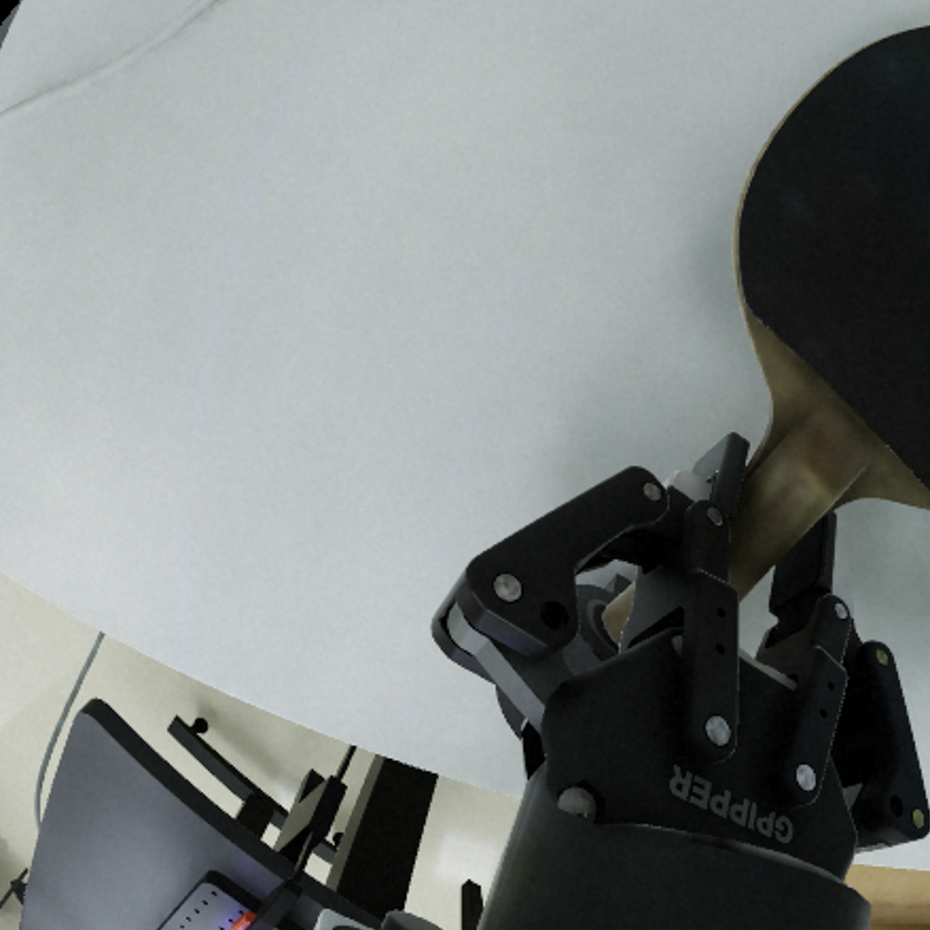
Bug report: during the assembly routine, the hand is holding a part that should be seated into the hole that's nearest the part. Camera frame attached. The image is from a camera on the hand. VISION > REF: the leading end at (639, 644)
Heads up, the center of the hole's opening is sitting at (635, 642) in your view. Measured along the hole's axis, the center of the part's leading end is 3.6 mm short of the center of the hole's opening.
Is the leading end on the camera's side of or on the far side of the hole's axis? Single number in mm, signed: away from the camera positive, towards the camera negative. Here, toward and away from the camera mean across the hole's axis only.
-7.6

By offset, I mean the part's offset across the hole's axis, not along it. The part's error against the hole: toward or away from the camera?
Toward

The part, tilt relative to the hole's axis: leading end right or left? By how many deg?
0 degrees

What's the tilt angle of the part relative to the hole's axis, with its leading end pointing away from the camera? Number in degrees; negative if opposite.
4

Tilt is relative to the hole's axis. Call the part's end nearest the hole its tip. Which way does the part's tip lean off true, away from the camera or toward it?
Away
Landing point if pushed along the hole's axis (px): (632, 651)
